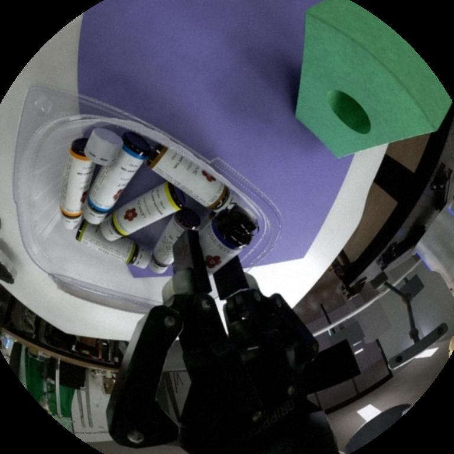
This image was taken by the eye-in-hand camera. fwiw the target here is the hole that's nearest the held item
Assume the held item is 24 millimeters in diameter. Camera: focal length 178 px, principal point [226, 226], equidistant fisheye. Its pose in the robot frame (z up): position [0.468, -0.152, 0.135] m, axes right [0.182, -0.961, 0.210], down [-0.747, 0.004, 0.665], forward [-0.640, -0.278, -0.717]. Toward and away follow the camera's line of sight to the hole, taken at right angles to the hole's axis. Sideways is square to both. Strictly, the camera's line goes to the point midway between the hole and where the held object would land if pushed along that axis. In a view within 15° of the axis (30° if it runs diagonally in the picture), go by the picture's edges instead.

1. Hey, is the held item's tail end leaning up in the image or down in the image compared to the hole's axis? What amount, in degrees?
0°
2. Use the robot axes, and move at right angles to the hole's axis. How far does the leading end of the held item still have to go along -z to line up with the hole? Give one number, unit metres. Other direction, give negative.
-0.0042
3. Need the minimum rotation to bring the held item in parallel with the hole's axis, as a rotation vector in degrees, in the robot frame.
[4, 7, -7]
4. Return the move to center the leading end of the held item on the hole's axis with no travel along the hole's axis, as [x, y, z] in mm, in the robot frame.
[2.1, 3.5, 4.2]
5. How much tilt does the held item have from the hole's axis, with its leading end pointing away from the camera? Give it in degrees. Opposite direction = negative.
-11
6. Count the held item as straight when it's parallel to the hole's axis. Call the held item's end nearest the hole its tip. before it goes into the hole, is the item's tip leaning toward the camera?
yes
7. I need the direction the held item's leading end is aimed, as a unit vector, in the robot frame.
[0.91, -0.39, 0.14]
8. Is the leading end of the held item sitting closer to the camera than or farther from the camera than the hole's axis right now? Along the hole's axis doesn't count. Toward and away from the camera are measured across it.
Farther
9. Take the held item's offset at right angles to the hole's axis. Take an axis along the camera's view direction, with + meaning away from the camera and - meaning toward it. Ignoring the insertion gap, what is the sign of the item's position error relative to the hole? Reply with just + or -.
+
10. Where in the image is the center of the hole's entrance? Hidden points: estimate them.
[348, 112]
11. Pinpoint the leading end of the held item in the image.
[246, 215]
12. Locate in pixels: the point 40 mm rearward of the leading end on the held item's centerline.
[206, 254]
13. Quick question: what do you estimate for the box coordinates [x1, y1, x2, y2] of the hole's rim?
[326, 89, 370, 134]
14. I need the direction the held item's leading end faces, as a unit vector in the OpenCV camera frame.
[0.57, -0.59, -0.57]
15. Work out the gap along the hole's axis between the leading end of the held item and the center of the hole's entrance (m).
0.0715 m
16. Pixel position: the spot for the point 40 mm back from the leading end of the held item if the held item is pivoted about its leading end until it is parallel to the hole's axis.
[200, 260]
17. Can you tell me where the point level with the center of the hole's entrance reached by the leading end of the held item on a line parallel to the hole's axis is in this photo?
[345, 116]
